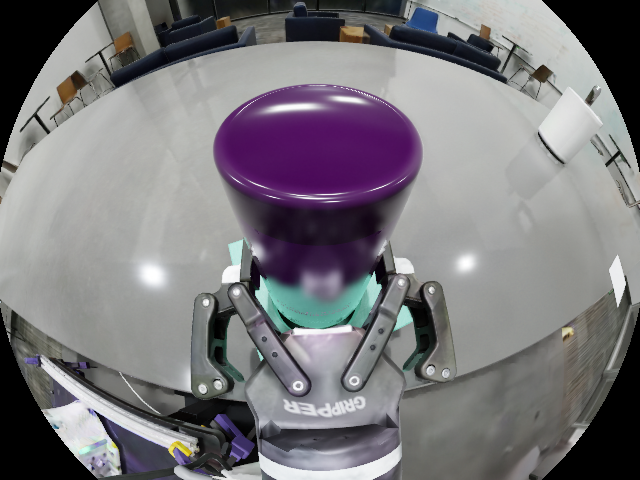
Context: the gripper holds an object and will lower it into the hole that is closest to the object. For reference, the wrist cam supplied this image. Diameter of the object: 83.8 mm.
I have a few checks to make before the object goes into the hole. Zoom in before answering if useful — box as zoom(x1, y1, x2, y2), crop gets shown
zoom(110, 40, 440, 370)
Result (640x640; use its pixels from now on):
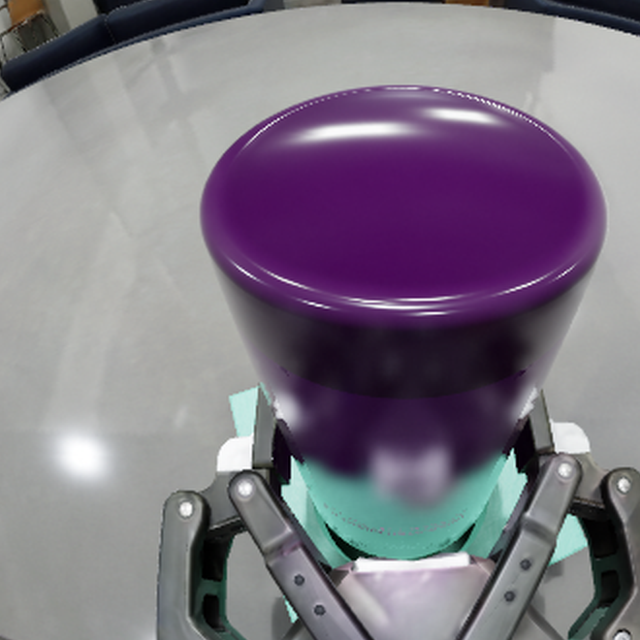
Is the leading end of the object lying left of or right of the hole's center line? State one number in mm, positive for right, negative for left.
-0.6
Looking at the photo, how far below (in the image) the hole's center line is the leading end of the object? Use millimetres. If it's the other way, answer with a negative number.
-7.9
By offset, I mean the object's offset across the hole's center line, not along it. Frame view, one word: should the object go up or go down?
down
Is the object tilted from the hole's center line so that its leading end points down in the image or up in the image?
down
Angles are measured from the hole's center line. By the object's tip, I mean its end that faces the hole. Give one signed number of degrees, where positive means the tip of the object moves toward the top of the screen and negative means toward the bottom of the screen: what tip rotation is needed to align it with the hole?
5
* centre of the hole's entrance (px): [400, 488]
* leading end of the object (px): [399, 470]
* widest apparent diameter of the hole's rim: 176 px
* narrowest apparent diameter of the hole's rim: 171 px
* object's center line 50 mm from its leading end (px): [400, 427]
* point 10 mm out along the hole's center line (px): [401, 484]
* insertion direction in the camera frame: [-0.02, 0.40, 0.91]
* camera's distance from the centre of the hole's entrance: 20.8 cm
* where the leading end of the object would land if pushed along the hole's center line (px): [399, 472]
